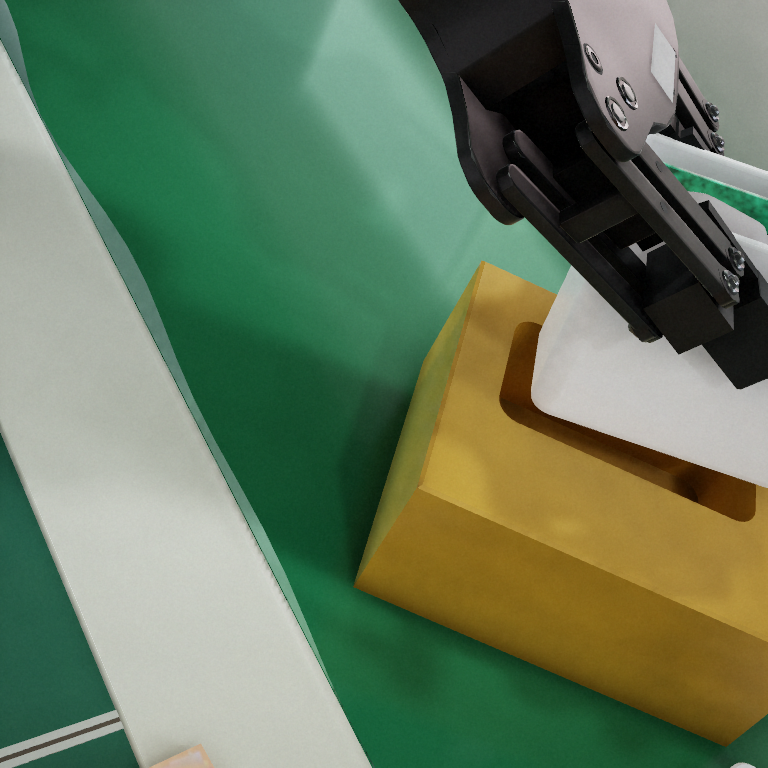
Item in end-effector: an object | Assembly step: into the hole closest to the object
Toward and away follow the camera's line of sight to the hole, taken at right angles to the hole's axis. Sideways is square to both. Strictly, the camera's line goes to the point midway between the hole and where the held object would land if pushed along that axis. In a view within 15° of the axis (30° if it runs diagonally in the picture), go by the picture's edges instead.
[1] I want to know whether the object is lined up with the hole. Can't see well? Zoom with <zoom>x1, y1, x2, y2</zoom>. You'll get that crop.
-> <zoom>298, 120, 768, 590</zoom>
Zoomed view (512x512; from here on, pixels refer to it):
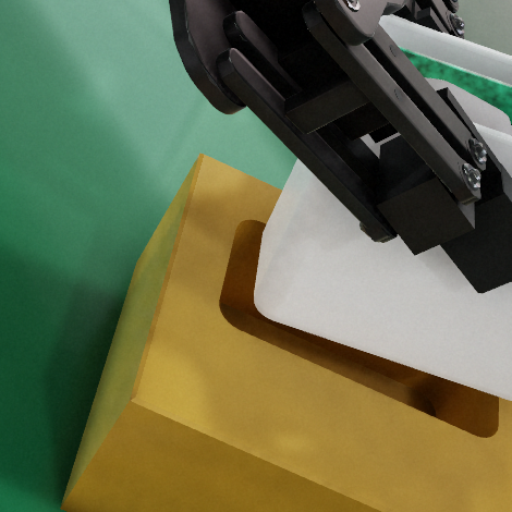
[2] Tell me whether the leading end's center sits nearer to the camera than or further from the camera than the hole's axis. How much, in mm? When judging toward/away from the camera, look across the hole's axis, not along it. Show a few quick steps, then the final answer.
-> Leading end at (391, 314), hole at (364, 325)
Gap along the axis ≈ 4.6 mm
Pushed straight in, it lands at (380, 328)
Its miss has a component of 6.7 px further from the camera
Scale that way ≈ 3.03 px/mm
Offset = 6.7 / 3.03 = 2.2 mm
=> further, 2.2 mm
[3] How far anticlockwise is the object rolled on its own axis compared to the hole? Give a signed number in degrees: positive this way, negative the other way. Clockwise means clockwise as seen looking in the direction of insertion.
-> 1
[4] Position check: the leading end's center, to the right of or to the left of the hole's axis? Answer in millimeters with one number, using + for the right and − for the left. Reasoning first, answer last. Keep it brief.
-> Leading end at (391, 314), hole at (364, 325)
Gap along the axis ≈ 4.6 mm
Pushed straight in, it lands at (380, 328)
Its miss has a component of 14.2 px to the right
Scale that way ≈ 4.9 px/mm
Offset = 14.2 / 4.9 = 2.9 mm
=> 2.9
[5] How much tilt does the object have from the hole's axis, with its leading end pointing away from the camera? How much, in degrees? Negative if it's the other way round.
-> -1
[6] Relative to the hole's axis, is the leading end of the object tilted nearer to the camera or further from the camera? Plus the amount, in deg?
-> nearer, 1 degree
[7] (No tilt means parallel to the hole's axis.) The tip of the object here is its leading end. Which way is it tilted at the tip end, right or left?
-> right
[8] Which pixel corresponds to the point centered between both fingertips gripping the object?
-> (503, 205)
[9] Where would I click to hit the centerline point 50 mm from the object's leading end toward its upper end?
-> (504, 123)
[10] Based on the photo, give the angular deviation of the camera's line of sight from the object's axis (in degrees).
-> 53 degrees
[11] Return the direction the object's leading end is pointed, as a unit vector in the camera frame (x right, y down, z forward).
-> [-0.27, 0.71, 0.65]
